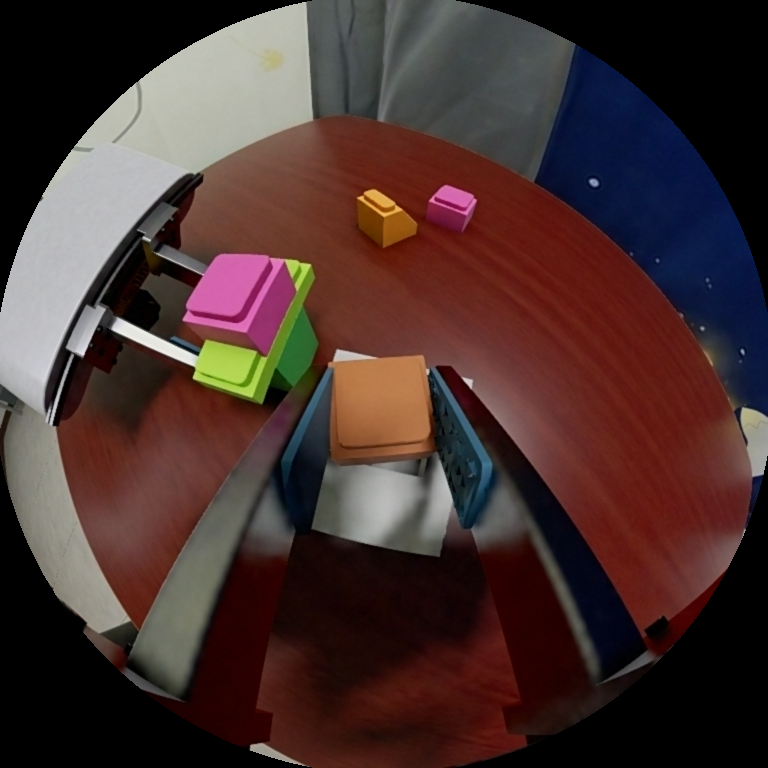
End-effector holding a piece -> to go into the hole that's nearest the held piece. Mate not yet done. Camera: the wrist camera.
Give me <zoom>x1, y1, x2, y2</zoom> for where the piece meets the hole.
<zoom>260, 290, 500, 530</zoom>
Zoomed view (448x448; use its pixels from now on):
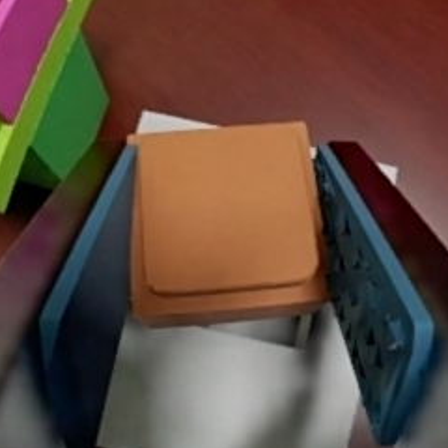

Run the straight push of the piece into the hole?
Not yet. Tilt the piece's top 4° down in the image, pivoting on its bottom. Twist it 19° clockwise, as seen from its top. Move the piece 3.0 mm right. Then guide it straight in.

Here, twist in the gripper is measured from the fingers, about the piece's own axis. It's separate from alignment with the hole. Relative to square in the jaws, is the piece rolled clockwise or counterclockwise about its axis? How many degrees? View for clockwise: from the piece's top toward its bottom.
5° counterclockwise

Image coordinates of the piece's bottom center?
(223, 243)

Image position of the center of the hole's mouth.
(238, 247)

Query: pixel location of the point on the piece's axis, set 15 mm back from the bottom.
(224, 220)

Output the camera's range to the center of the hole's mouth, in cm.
10.2 cm

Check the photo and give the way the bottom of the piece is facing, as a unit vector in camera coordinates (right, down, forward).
[-0.03, 0.39, 0.92]

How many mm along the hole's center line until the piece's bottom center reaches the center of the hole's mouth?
Unclear when looking along the axis: about 0 to 4 mm. A side view would settle it.

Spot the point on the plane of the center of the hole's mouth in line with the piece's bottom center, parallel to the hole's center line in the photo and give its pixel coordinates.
(223, 245)

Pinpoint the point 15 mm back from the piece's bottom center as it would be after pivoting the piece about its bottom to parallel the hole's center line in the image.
(224, 226)
